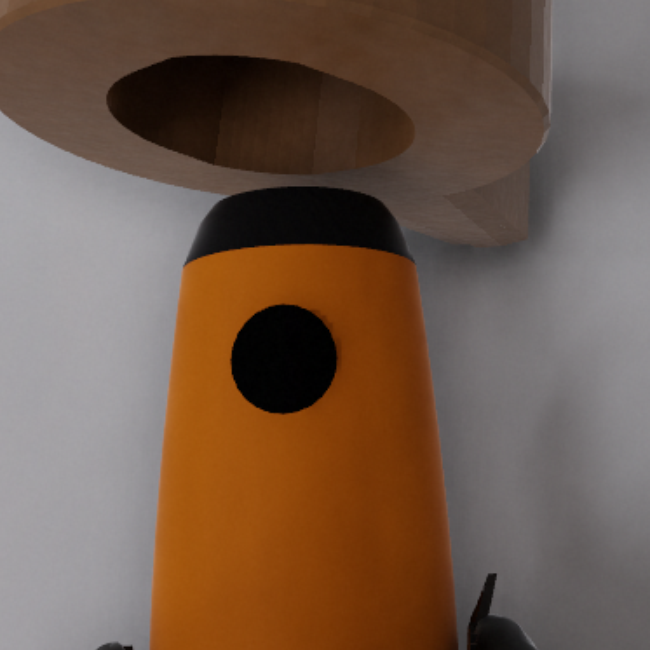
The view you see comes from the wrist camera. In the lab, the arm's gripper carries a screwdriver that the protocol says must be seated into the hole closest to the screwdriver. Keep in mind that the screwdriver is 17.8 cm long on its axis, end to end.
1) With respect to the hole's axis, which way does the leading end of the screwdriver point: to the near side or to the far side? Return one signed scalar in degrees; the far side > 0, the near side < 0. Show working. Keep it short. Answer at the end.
If it were straight, the screwdriver would be seen about 74° from end-on
It's seen about 74° from end-on
Its back end leans 74 - 74 = 0°
Answer: 0
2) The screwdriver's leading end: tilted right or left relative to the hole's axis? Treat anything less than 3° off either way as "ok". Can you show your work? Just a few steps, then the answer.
Leading end at (298, 208)
30 mm back along its center line: (302, 539)
If it were straight, that would be at (263, 537)
The difference has a component of 39.1 px right
At about 11.4 px/mm, that's 39.1 / 11.4 = 3.4 mm
Its back end leans asin(3.4 / 30) = 7° that way, so its leading end points left
Answer: Left
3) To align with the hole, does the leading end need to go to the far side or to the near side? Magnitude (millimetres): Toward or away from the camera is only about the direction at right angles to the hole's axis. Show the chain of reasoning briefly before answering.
Leading end at (298, 208), hole at (261, 123)
Gap along the axis ≈ 4.4 mm
Pushed straight in, it lands at (303, 166)
Its miss has a component of 37.5 px to the far side
Scale that way ≈ 3.43 px/mm
Offset = 37.5 / 3.43 = 10.9 mm
Answer: Near side, 10.9 mm
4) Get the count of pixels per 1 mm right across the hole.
11.2
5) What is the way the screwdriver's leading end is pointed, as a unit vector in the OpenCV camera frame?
[-0.02, -0.93, 0.36]
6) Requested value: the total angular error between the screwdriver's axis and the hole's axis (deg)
7°
